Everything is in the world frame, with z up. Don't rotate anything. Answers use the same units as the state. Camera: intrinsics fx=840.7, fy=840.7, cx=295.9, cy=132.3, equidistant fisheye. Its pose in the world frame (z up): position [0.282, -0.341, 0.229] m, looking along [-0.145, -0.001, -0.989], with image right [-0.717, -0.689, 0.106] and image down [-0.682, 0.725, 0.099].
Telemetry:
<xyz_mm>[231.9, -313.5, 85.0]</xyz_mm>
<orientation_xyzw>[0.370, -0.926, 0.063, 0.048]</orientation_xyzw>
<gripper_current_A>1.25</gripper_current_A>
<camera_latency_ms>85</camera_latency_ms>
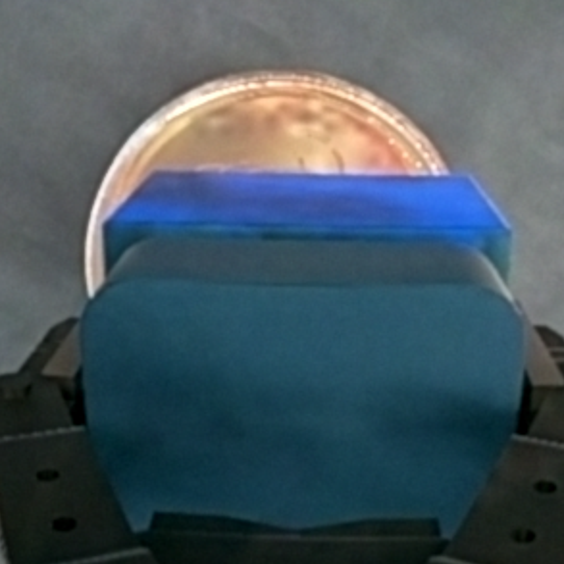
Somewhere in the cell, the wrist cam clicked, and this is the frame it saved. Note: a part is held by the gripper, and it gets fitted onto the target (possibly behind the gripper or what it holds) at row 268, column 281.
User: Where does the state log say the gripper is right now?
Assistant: [231.9, -313.5, 85.0]
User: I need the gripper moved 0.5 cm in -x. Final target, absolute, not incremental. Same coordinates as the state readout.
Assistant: [226.9, -313.5, 85.0]
